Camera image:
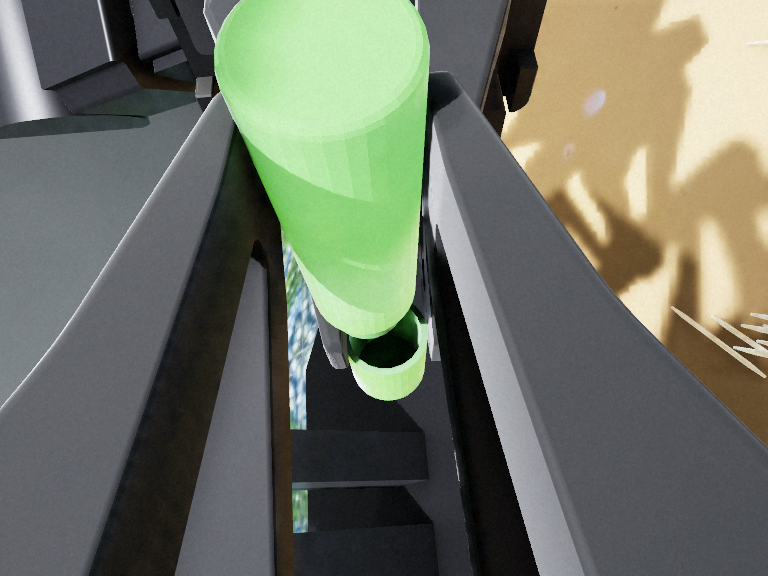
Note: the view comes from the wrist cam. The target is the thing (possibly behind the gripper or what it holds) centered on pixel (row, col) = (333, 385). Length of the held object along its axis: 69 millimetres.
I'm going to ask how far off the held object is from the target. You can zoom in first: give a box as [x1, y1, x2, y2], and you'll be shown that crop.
[250, 120, 560, 430]
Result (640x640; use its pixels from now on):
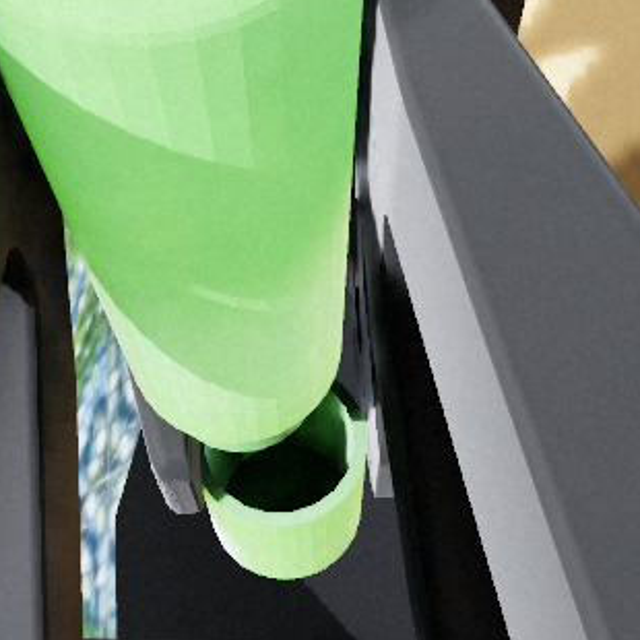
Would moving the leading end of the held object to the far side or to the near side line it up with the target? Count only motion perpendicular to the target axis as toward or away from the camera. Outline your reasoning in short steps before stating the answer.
Leading end at (241, 379), target at (279, 440)
Gap along the axis ≈ 13.4 mm
Pushed straight in, it lands at (249, 428)
Its miss has a component of 16.1 px to the far side
Scale that way ≈ 8.71 px/mm
Offset = 16.1 / 8.71 = 1.8 mm
Answer: Near side
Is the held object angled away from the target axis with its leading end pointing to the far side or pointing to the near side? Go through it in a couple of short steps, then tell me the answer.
If it were straight, the held object would be seen about 23° from end-on
It's seen about 20° from end-on
Its tail end leans 23 - 20 = 3° to the near side, so its leading end points to the far side
Answer: Far side
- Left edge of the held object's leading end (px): (166, 389)
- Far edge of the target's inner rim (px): (269, 372)
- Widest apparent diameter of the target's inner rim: 150 px
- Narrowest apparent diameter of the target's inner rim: 139 px
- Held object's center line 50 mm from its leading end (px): (189, 87)
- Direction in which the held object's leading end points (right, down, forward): [0.03, 0.36, 0.93]
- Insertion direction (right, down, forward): [0.04, 0.42, 0.91]
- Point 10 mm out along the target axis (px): (275, 405)
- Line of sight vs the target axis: 20°
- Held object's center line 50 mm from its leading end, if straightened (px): (187, 39)
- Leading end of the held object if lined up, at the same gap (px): (274, 392)
